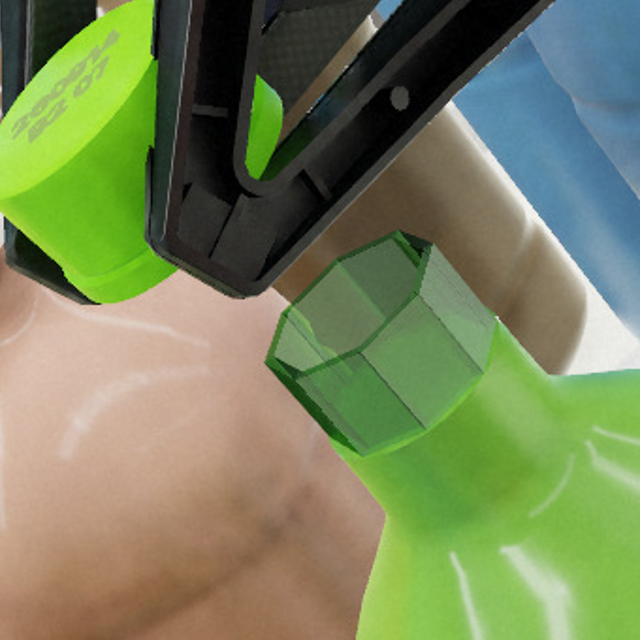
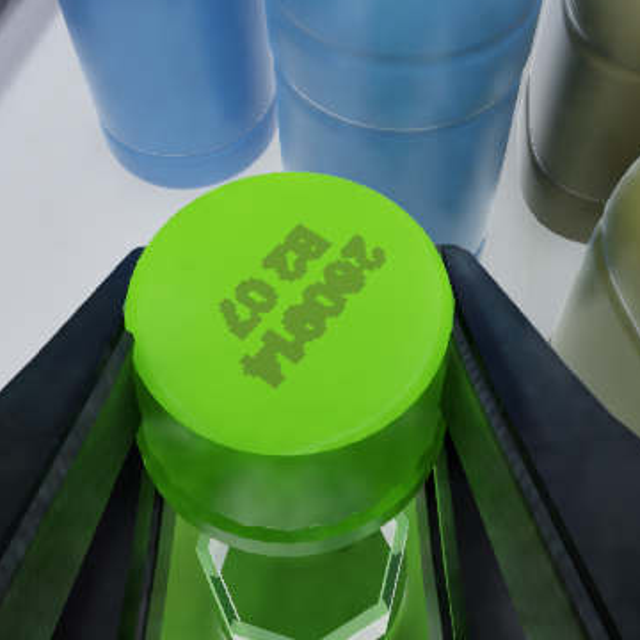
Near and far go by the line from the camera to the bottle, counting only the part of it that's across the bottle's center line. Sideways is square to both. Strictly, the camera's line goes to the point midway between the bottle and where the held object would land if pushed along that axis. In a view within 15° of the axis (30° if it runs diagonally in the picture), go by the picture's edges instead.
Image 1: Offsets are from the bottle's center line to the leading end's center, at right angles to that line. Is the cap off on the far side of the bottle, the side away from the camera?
No
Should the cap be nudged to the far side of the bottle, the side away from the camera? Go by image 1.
Yes
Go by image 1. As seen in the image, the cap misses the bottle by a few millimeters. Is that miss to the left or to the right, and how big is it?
To the left, 6.6 mm
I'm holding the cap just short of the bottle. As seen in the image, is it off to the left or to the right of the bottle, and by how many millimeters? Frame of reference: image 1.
To the left, 6.6 mm
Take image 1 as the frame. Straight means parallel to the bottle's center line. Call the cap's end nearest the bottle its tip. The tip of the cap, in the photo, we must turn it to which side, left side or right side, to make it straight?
left
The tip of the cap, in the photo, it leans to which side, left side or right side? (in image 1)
right
